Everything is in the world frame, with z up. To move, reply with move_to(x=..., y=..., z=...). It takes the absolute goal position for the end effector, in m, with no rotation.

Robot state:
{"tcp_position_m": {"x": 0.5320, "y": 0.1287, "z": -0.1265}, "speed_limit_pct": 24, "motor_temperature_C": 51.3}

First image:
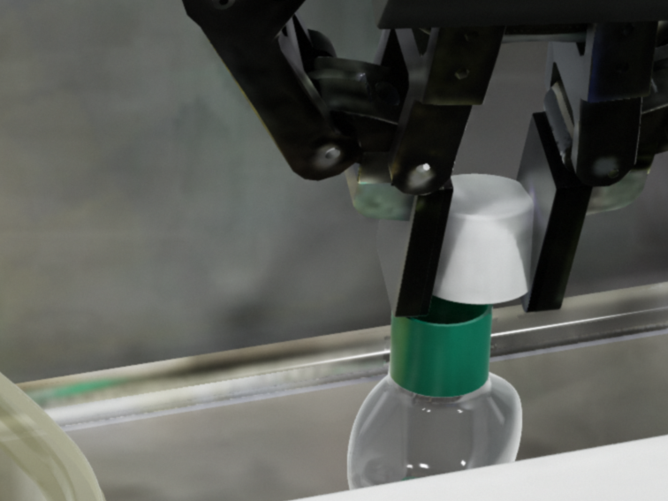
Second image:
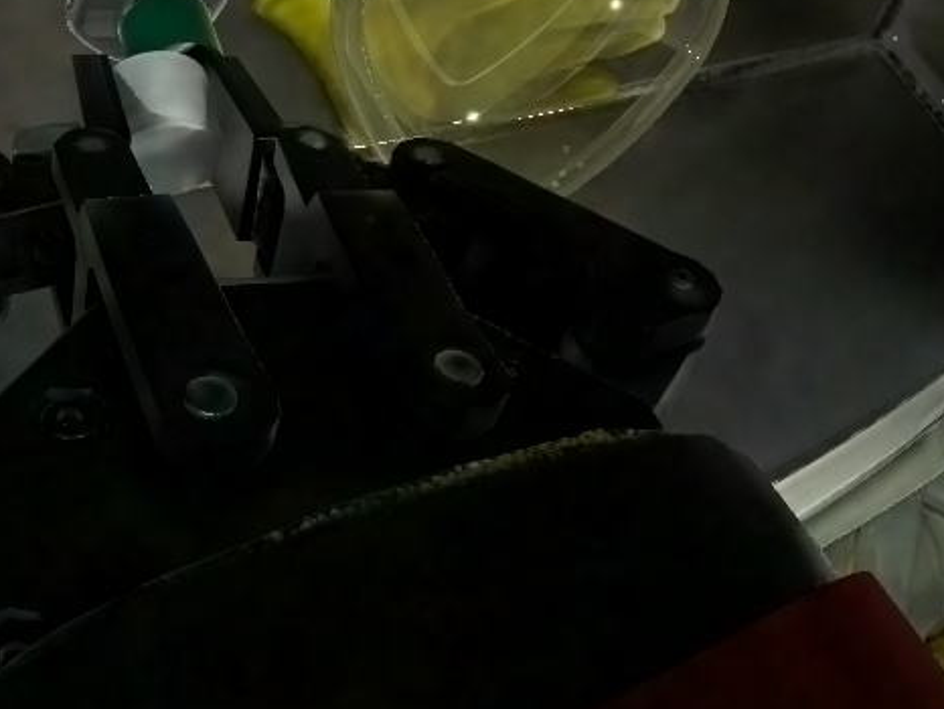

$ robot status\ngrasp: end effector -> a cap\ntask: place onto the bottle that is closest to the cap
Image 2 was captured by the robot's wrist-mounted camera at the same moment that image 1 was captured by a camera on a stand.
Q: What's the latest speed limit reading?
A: 24%
